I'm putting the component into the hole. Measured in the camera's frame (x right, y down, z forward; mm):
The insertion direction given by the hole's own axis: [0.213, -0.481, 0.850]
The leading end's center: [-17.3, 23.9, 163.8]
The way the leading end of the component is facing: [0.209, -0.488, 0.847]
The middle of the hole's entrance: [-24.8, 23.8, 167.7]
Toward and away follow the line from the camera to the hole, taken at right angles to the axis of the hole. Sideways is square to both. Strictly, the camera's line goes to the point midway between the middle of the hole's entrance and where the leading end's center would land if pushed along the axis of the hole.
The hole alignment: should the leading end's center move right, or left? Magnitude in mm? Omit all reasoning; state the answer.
6.4 mm left
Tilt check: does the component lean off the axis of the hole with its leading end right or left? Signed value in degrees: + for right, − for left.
-0.4
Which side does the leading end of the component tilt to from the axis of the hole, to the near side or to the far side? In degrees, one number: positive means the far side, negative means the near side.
-0.3
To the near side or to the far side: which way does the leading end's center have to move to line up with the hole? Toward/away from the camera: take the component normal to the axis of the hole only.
Far side
